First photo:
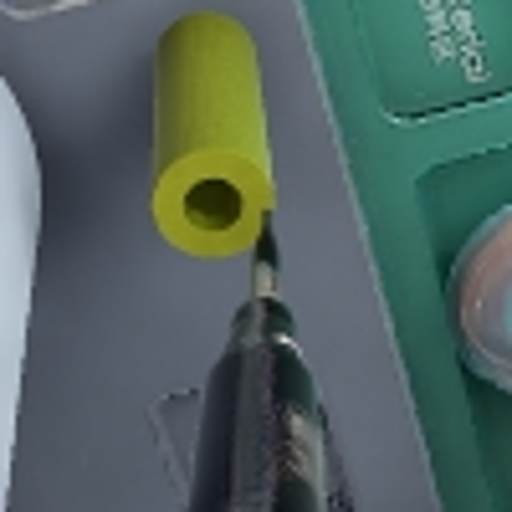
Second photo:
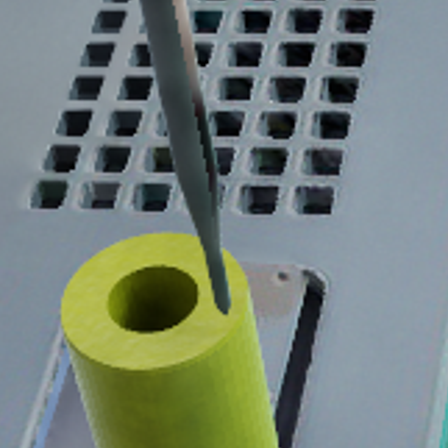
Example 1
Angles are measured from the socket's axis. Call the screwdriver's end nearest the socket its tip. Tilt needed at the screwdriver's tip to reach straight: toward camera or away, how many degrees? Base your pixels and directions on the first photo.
Toward, 6°
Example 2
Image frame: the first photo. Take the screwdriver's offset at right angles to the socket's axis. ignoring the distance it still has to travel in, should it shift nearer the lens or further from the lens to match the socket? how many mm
nearer the lens, 0.8 mm
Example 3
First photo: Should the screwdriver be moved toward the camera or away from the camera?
toward the camera
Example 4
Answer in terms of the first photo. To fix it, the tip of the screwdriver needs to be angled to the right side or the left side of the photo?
It needs to be angled to the left side.
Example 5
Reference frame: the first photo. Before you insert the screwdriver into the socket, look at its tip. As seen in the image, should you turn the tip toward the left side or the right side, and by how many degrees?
The left side, 4 degrees
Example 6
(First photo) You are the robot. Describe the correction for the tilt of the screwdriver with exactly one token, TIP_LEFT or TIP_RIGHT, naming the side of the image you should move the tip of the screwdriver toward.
TIP_LEFT
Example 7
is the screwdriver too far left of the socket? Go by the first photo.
no
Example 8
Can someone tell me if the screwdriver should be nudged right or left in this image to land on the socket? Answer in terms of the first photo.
It should be nudged left.
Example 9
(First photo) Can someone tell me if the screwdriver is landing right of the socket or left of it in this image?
It's landing right of it.
